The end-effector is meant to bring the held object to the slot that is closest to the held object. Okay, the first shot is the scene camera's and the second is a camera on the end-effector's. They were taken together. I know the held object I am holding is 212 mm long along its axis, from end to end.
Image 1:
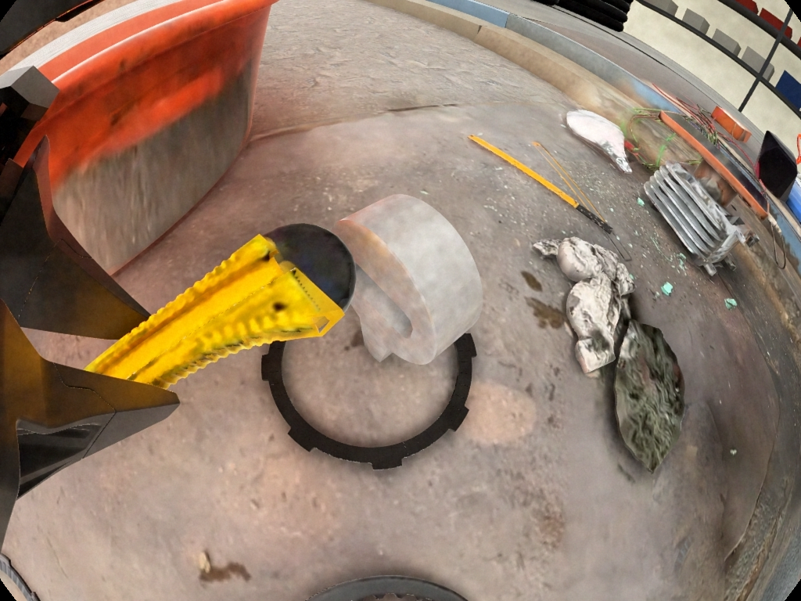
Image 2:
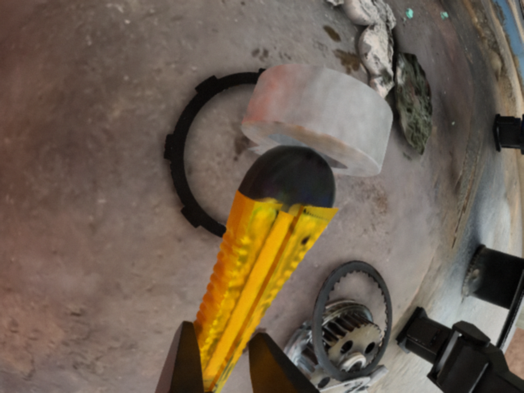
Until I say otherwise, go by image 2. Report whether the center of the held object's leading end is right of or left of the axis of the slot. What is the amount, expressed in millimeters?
Right, 1.0 mm
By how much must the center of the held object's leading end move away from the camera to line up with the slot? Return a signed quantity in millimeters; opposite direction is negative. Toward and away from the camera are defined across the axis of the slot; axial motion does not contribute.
24.5
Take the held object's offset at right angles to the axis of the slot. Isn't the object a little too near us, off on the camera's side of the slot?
Yes
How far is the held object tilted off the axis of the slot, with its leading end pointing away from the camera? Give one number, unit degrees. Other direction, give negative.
-1.2
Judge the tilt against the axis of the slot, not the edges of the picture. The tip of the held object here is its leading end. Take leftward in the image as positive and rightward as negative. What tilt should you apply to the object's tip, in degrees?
5.7°
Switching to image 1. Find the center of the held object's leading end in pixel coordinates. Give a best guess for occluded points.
[346, 249]
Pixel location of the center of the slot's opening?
[375, 297]
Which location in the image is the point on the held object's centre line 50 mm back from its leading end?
[227, 319]
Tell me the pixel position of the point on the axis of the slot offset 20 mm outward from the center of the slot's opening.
[336, 323]
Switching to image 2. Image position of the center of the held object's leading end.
[312, 150]
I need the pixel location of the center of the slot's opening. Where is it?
[309, 152]
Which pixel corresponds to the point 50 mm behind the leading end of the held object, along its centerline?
[258, 270]
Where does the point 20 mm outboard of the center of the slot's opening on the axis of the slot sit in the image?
[296, 193]
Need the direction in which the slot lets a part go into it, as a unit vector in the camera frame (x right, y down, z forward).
[0.32, -0.95, 0.01]
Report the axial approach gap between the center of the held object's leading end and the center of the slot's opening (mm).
4.5 mm
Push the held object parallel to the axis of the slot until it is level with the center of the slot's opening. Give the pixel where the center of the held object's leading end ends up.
[315, 139]
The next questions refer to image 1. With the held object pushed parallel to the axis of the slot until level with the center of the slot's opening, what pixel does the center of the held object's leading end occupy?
[356, 244]
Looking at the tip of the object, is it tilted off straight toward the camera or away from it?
Toward
